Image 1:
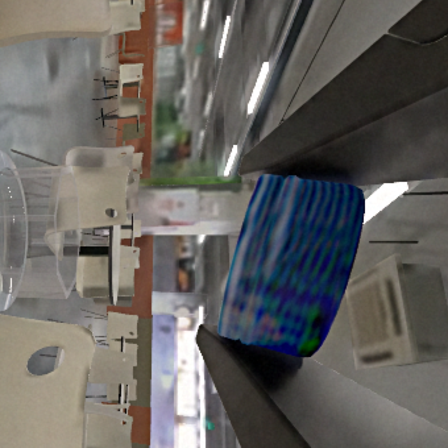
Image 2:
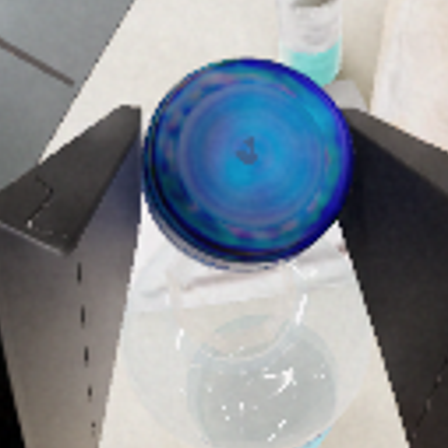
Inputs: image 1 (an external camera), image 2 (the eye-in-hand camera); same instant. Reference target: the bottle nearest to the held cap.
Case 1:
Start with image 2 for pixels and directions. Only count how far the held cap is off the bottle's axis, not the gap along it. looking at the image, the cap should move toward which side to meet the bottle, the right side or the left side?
the left side
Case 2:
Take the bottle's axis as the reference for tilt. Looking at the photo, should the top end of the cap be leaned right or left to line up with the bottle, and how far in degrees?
Left, 8.4°
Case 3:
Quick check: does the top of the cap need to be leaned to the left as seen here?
Yes.
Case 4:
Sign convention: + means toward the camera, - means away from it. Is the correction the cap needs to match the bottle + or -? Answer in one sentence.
The correction is +.
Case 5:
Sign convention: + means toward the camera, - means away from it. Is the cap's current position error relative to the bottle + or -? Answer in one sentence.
The error is -.
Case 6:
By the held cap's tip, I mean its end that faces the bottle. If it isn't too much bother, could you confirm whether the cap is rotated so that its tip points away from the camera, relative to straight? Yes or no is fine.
Yes
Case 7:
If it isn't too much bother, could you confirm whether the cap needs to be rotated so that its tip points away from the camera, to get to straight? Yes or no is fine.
No
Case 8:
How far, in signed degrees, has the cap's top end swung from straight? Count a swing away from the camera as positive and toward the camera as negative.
-17.4°
